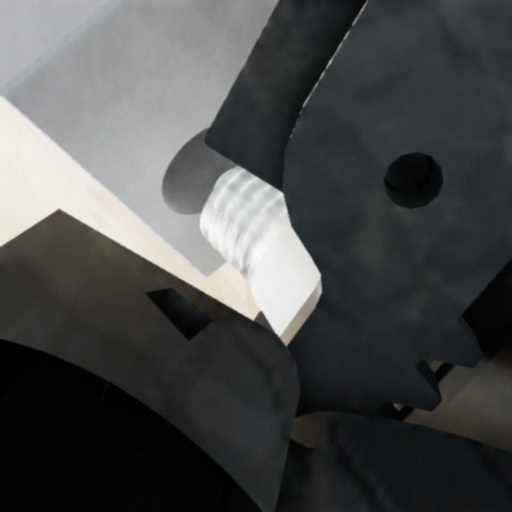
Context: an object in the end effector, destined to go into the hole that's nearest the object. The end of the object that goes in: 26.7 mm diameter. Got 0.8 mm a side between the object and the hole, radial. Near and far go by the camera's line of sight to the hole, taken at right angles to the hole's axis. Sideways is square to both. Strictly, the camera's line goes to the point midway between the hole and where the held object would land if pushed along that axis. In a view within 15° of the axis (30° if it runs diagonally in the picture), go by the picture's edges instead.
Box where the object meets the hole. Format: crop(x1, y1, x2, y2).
crop(100, 60, 350, 310)
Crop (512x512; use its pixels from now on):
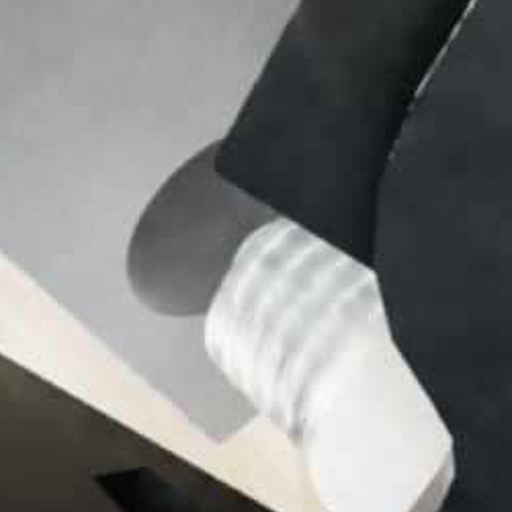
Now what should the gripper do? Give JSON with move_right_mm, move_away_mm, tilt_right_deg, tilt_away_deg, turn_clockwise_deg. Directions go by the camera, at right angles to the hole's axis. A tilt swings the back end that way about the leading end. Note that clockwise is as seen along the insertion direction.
{"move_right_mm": -0.1, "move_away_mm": -4.7, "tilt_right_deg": -6, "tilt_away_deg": -1, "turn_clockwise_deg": 0}
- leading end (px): [254, 247]
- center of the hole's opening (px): [234, 225]
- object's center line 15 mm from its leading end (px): [337, 322]
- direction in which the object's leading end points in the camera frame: [-0.65, -0.63, 0.43]
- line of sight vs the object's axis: 57°
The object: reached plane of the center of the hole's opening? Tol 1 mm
yes
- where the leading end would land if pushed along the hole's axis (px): [250, 242]
